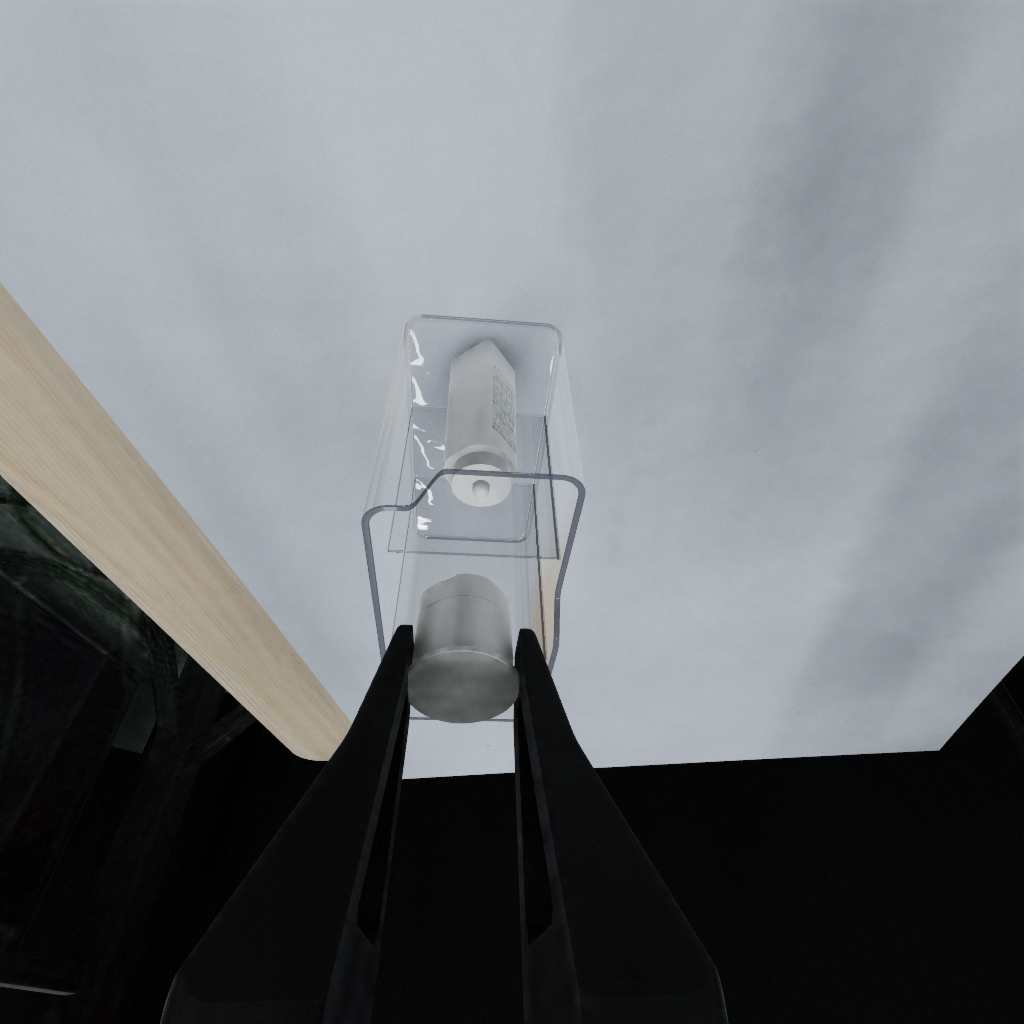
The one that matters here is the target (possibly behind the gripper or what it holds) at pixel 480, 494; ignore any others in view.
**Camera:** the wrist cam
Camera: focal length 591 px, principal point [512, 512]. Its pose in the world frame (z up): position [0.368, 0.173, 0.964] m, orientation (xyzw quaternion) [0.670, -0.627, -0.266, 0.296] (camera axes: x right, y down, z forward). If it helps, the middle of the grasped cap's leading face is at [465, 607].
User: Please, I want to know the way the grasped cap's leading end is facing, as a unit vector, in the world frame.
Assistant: [-0.18, 0.01, -0.98]

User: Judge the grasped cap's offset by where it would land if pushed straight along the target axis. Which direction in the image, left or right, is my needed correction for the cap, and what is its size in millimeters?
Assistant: Right, 3.2 mm

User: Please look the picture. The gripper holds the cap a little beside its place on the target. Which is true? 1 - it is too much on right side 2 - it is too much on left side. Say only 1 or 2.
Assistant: 2

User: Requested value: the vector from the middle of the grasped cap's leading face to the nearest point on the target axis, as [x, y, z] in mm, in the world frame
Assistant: [-0.1, -3.2, 0.0]

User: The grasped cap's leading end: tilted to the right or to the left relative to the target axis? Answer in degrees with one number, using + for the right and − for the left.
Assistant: -1

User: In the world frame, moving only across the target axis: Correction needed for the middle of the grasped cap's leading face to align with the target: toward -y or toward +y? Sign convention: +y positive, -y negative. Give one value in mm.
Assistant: -3.2

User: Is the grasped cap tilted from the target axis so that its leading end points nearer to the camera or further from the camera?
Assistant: Further
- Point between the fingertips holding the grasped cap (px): [465, 637]
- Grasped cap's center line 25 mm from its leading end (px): [462, 685]
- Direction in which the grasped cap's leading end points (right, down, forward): [-0.04, -0.60, 0.80]
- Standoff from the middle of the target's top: 42.3 mm
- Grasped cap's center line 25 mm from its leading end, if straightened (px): [460, 695]
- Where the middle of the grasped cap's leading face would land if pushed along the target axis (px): [470, 494]
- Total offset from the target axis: 3.2 mm
